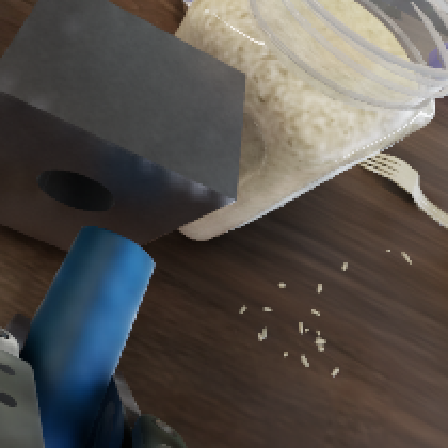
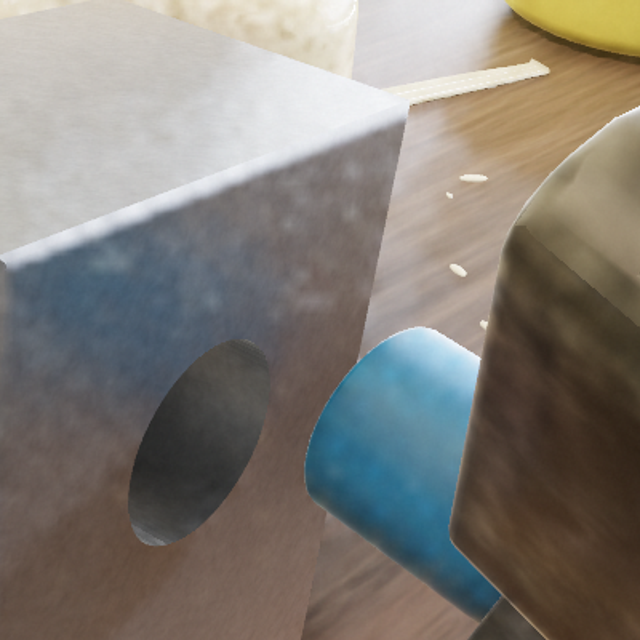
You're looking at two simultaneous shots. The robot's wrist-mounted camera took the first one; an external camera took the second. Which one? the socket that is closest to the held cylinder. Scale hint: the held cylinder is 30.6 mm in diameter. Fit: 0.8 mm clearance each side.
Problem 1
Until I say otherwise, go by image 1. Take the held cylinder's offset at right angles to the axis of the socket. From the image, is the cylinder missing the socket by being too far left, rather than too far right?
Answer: No

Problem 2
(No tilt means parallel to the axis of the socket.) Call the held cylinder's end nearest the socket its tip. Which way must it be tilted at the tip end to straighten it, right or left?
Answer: left

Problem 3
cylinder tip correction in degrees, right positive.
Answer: -10

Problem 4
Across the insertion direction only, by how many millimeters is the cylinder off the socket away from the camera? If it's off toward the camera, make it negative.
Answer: +2.5 mm

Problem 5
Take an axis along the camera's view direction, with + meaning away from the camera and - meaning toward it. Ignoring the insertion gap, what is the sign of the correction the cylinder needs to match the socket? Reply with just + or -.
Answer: -

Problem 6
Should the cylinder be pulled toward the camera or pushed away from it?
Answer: pulled
